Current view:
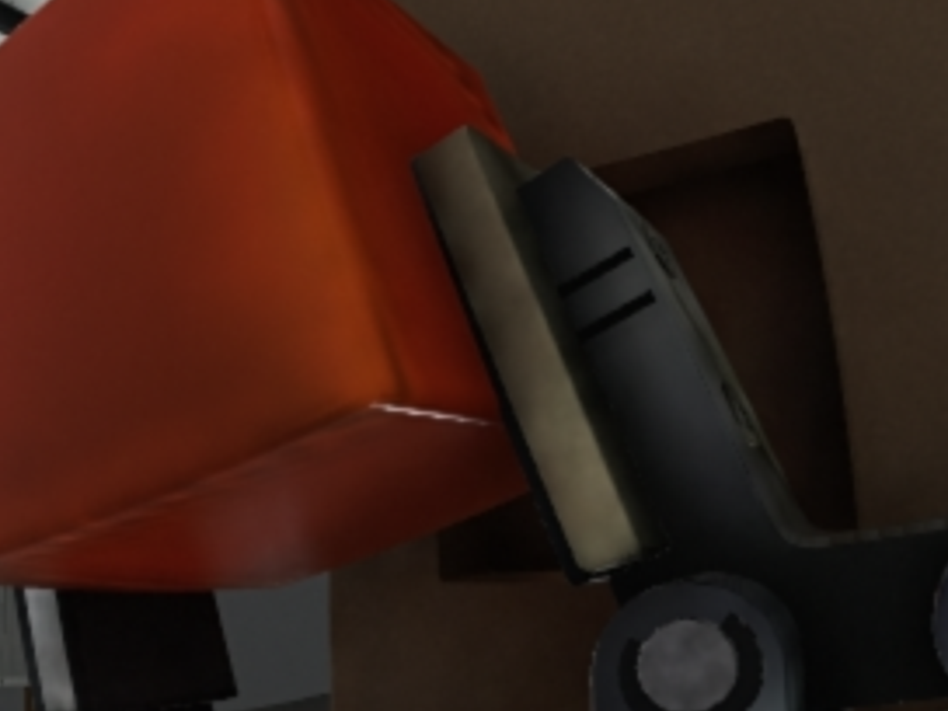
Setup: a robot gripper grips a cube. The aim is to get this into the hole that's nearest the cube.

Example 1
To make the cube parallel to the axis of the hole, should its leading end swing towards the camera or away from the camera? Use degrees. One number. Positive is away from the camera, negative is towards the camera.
1
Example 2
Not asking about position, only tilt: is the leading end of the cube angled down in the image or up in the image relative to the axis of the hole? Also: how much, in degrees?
1° down
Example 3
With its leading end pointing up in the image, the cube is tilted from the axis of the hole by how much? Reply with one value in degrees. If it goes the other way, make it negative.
-1
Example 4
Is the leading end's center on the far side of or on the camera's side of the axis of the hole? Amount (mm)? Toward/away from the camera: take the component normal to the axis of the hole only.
24 mm to the far side
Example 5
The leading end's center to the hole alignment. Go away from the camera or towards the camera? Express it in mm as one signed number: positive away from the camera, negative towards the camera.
-24
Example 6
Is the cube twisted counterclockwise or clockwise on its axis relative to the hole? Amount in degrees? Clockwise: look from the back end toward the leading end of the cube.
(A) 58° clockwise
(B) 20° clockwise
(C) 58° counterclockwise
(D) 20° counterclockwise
D
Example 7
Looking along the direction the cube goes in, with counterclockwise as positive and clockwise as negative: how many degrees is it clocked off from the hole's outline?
20°
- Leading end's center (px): (381,334)
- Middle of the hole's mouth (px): (619,366)
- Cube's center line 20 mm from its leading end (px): (274,301)
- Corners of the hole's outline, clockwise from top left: (425,206), (791,113), (859,550), (438,583)
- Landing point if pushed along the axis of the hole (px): (448,350)
